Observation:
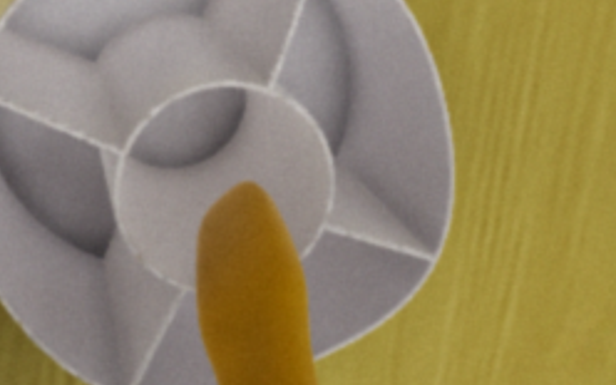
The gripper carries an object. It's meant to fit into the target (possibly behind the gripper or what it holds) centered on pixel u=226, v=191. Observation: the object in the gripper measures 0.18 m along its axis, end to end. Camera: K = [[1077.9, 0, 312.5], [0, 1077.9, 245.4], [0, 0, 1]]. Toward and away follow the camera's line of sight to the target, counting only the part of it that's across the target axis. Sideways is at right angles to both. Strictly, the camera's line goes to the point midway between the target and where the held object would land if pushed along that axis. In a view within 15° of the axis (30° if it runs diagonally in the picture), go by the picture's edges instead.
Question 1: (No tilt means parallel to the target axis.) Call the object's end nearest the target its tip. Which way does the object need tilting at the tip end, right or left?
Left

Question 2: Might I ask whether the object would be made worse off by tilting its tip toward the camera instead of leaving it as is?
Yes

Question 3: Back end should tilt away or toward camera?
toward
